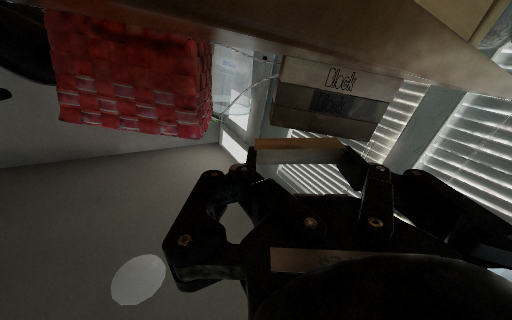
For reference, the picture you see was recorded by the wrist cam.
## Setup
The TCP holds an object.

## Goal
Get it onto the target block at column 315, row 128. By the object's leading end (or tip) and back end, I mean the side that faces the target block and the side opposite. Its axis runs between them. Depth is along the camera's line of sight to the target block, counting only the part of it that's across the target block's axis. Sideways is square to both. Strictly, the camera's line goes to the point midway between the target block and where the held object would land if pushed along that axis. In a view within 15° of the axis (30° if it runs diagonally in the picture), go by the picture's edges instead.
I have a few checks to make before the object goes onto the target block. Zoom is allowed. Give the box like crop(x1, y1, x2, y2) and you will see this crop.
crop(220, 0, 430, 210)
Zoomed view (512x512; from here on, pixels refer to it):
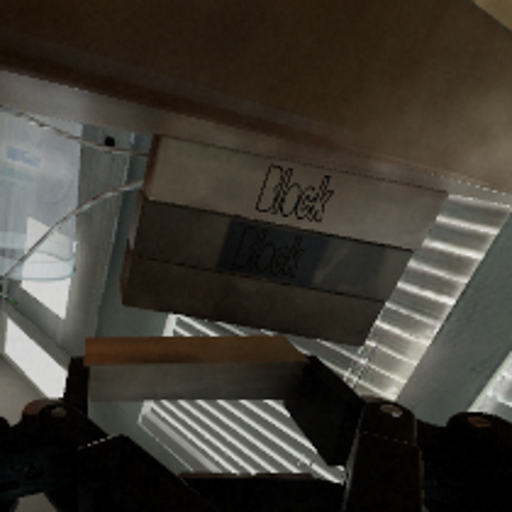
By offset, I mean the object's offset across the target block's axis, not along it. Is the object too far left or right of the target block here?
left
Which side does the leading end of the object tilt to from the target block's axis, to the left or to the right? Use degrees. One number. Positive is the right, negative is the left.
-11
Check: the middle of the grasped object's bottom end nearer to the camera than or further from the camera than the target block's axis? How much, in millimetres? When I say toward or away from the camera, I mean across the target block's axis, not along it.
Can't tell exactly from this view: probably between 2.0 mm nearer and 10.0 mm further. A closer look or another angle would help.
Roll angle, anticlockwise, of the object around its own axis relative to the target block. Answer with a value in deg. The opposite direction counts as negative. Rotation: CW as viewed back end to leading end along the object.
0
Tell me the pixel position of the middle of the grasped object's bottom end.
(189, 348)
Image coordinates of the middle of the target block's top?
(233, 312)
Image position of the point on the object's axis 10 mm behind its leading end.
(187, 373)
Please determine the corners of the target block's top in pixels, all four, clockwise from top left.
(118, 281), (328, 318), (363, 348), (120, 306)
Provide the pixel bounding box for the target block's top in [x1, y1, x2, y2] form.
[118, 281, 363, 348]
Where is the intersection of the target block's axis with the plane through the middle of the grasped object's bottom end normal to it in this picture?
(216, 361)
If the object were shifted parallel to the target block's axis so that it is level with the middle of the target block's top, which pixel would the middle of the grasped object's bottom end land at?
(204, 301)
